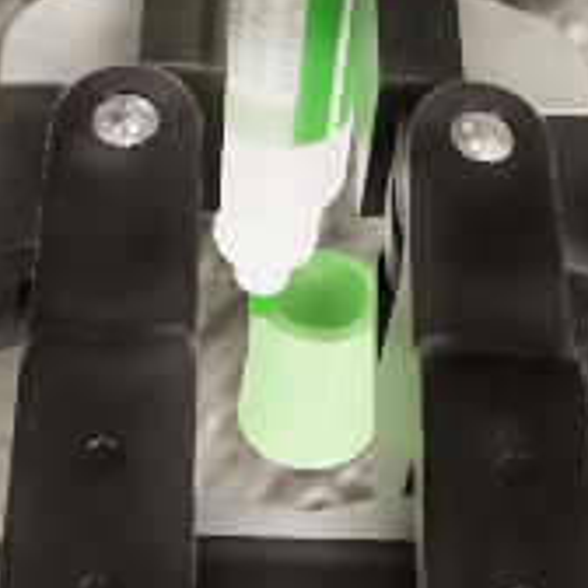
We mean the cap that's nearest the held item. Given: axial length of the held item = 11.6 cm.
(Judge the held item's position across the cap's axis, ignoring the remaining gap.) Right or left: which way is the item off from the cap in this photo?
It's off to the left.
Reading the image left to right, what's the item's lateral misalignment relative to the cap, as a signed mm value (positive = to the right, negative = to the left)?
-7 mm
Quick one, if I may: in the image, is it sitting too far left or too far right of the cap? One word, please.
left
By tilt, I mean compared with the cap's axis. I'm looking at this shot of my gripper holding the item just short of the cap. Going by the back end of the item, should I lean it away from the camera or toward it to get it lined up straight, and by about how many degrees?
Away from the camera, 5°
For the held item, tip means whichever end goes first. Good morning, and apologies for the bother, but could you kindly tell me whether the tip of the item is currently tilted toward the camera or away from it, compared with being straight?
Away
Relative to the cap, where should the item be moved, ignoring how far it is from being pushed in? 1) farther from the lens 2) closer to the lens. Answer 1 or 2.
1
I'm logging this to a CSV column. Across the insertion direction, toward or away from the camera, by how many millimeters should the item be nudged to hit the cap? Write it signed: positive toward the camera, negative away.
-5
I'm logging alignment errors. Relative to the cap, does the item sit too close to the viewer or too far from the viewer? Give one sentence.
It sits too close to the viewer.
